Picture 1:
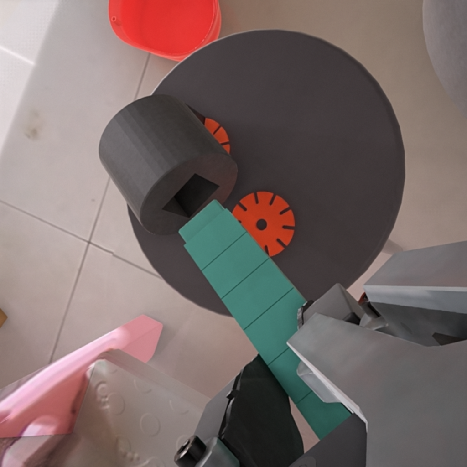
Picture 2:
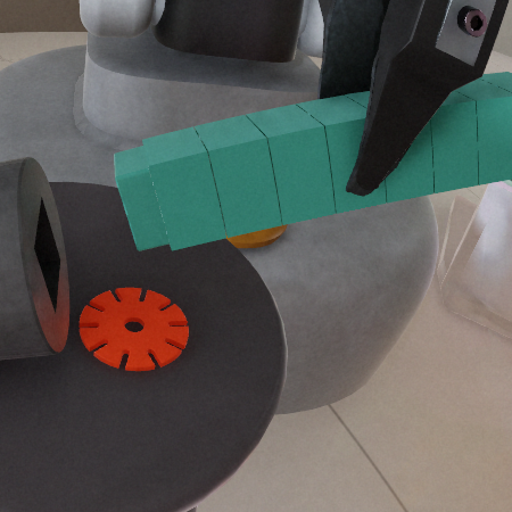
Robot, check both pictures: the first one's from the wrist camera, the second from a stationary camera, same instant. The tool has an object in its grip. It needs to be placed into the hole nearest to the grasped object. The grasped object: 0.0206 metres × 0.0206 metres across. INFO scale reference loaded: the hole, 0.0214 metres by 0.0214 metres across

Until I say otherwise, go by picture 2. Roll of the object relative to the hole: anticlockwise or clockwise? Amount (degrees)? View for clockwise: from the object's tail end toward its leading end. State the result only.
Clockwise, 12°

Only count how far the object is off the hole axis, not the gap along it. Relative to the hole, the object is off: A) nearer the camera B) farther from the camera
A

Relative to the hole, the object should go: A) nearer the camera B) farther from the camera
B

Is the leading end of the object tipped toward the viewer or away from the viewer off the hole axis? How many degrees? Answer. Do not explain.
Away, 2°

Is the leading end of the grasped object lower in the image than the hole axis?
No

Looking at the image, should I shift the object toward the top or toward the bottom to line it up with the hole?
Shift it toward the bottom of the image.

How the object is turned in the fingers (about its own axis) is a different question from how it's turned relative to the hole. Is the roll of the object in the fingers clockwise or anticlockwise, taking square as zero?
Clockwise
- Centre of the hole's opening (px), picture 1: (191, 197)
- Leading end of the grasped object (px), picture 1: (206, 224)
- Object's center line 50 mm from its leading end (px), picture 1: (283, 323)
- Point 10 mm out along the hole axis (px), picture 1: (203, 213)
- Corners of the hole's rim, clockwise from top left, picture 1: (194, 173), (220, 186), (189, 218), (161, 209)
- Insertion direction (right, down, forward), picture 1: [-0.56, -0.72, 0.40]
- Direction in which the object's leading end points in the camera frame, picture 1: [-0.54, -0.66, 0.52]
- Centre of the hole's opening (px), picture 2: (48, 254)
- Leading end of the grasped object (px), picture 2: (125, 200)
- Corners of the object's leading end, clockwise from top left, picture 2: (113, 152), (134, 219), (137, 253), (114, 178)
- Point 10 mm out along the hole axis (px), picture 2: (88, 249)
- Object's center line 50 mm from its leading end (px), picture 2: (329, 153)
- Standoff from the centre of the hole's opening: 21.0 mm
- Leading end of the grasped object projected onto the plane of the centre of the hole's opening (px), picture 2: (37, 213)
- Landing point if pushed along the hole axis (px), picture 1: (179, 188)
